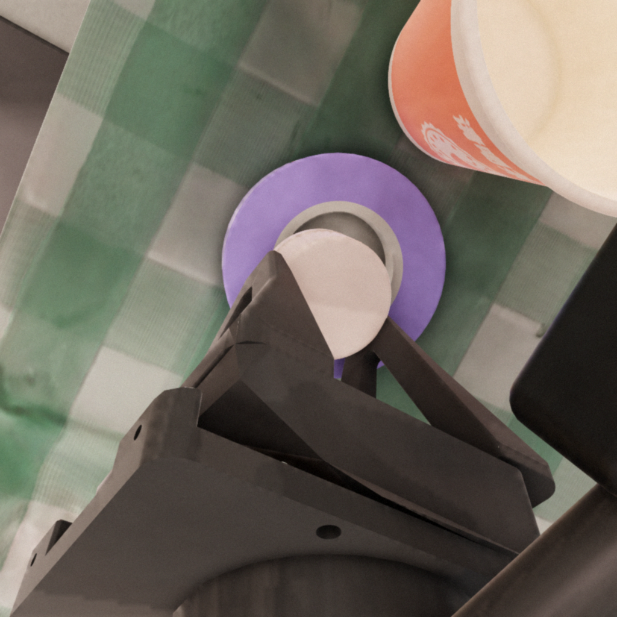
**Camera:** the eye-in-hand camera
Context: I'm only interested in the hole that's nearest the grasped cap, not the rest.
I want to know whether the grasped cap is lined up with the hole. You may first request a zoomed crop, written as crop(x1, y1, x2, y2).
crop(150, 150, 460, 460)
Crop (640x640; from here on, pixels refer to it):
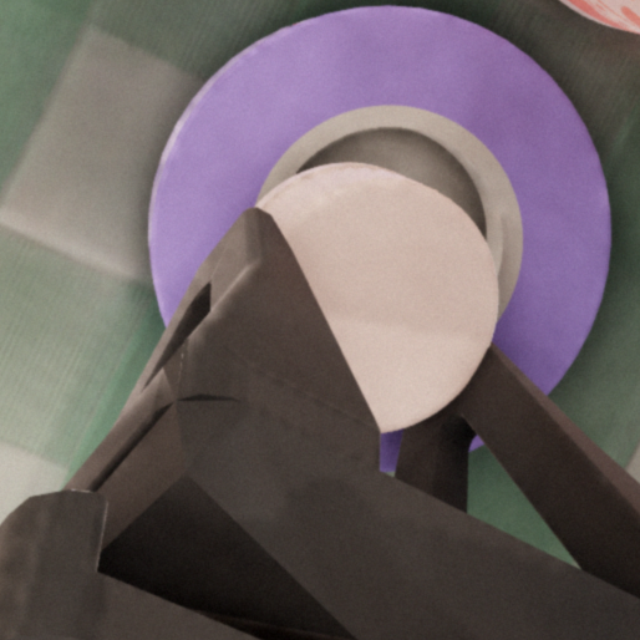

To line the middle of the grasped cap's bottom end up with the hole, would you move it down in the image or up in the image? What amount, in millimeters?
Up, 4.1 mm

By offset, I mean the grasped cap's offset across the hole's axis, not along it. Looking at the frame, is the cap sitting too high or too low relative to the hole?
Too low

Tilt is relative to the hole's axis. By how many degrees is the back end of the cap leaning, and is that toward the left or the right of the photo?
9°, toward the right.

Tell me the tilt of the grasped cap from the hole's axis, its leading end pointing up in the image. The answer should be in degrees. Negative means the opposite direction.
+2

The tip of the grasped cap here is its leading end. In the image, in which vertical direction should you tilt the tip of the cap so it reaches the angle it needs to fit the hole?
Down
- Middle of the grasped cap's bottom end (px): [344, 288]
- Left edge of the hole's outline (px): [269, 249]
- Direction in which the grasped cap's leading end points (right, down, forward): [-0.30, -0.22, 0.93]
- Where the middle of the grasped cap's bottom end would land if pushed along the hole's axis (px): [328, 273]
